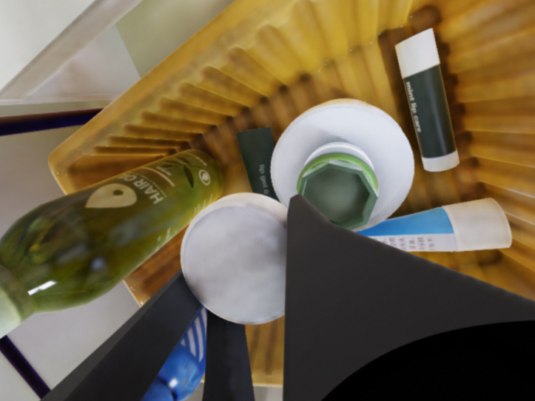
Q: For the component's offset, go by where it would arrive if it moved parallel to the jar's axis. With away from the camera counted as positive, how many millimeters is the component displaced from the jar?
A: 10.4 mm

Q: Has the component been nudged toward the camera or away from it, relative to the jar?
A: Away from it

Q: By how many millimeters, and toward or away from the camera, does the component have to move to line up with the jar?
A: 10.4 mm toward the camera.

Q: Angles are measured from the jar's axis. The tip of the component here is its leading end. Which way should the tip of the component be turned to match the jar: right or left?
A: Right

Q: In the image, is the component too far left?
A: Yes

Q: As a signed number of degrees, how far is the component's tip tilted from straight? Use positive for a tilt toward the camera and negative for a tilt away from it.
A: -15°
